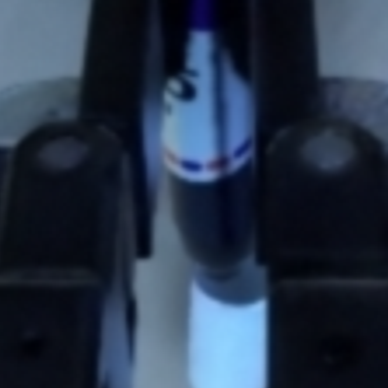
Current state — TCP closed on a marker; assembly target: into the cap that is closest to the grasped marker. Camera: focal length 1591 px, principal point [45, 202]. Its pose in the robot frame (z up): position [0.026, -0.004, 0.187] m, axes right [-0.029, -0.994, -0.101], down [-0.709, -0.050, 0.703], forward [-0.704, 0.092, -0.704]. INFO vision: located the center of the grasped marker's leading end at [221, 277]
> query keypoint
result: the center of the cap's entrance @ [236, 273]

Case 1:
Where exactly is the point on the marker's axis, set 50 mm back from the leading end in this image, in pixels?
[212, 100]

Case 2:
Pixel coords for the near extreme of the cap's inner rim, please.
[234, 305]

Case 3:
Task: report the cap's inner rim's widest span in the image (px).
86 px

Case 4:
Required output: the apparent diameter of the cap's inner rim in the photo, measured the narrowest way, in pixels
63 px

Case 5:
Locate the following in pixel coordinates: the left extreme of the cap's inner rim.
[193, 269]

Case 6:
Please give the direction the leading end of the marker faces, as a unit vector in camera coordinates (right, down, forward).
[0.12, 0.52, 0.85]

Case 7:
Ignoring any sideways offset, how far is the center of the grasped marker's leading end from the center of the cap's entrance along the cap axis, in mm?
1.7 mm

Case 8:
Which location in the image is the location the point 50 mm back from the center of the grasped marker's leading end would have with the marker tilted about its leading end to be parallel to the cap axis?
[238, 37]

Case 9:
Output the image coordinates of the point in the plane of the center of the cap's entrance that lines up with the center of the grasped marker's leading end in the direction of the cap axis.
[220, 284]

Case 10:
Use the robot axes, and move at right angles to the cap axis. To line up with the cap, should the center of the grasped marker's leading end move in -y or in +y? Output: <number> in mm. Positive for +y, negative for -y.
-2.5

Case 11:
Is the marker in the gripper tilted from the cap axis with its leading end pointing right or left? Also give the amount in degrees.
Right, 3°

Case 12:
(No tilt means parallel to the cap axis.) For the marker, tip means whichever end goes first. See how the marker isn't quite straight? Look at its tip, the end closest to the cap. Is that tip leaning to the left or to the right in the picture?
Right

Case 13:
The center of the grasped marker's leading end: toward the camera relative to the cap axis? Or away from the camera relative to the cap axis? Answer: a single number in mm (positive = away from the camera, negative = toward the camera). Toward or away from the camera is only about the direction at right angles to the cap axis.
-2.8

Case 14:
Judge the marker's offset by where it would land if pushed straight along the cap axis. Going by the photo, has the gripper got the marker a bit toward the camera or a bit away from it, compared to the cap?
A bit toward the camera, 2.8 mm.

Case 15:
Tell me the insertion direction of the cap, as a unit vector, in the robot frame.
[-1.00, 0.00, 0.00]

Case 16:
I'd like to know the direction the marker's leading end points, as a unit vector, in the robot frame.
[-0.97, -0.06, -0.24]

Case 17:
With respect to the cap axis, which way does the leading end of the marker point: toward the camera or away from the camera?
Away
